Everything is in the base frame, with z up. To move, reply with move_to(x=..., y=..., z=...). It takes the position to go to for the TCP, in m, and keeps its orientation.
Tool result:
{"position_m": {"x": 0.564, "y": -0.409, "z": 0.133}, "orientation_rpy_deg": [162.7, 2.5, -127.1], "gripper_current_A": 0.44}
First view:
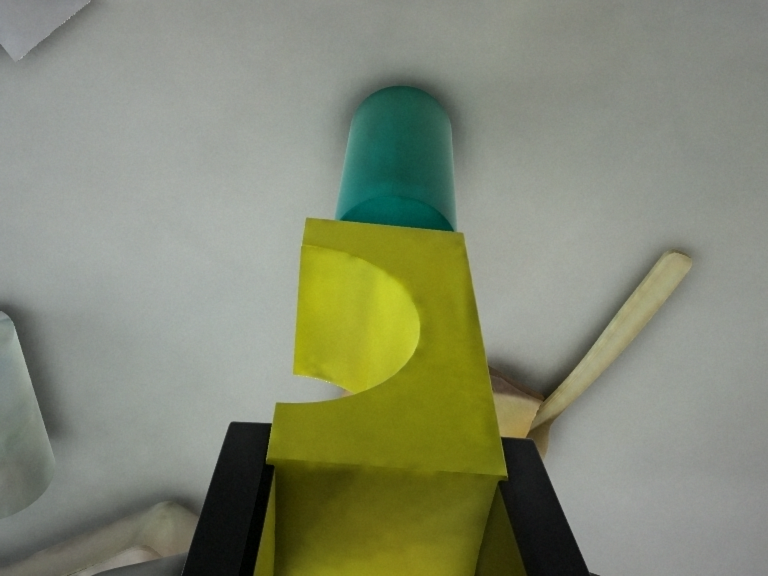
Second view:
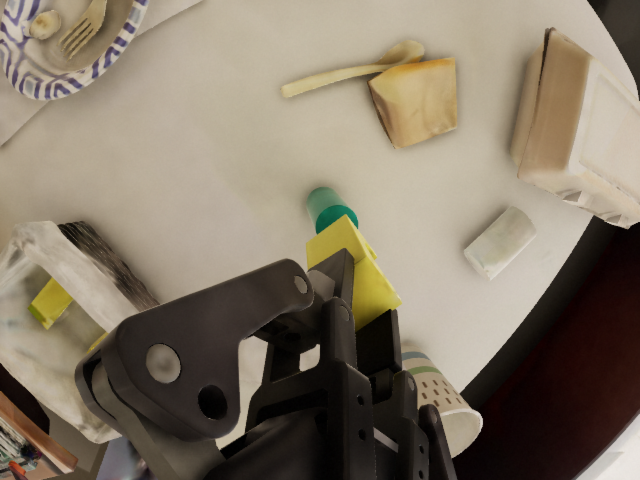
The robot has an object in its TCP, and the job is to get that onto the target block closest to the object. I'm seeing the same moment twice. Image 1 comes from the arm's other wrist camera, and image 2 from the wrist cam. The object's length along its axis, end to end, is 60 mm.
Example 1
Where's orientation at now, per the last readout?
[162.7, 2.5, -127.1]
